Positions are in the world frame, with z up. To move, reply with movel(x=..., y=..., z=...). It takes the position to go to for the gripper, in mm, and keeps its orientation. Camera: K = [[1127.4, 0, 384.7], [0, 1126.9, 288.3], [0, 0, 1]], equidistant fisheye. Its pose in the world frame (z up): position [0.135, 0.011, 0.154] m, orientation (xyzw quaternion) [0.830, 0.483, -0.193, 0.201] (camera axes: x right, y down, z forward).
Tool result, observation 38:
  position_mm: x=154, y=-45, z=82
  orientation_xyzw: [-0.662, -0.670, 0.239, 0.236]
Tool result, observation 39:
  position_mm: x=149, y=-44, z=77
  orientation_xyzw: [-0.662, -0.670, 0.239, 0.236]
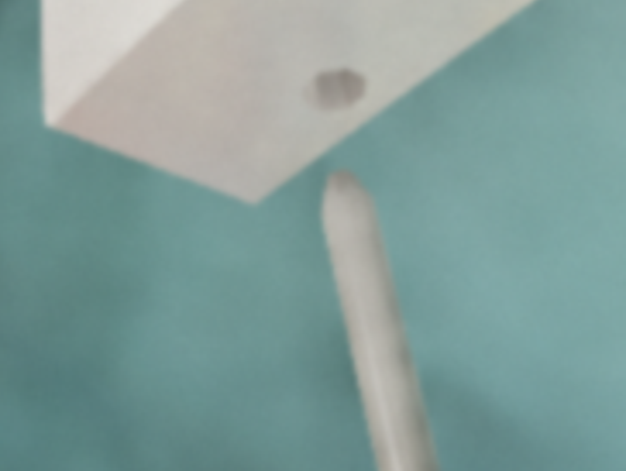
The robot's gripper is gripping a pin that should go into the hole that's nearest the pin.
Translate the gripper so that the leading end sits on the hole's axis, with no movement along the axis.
movel(x=148, y=-40, z=79)
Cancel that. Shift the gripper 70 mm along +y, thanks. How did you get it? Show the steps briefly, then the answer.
Now at x=149, y=-44, z=77
Move by x=0, y=70, z=0
x: 149 + 0 = 149
y: -44 + 70 = 26
z: 77 + 0 = 77
Answer: movel(x=149, y=26, z=77)
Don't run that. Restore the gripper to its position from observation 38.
movel(x=154, y=-45, z=82)
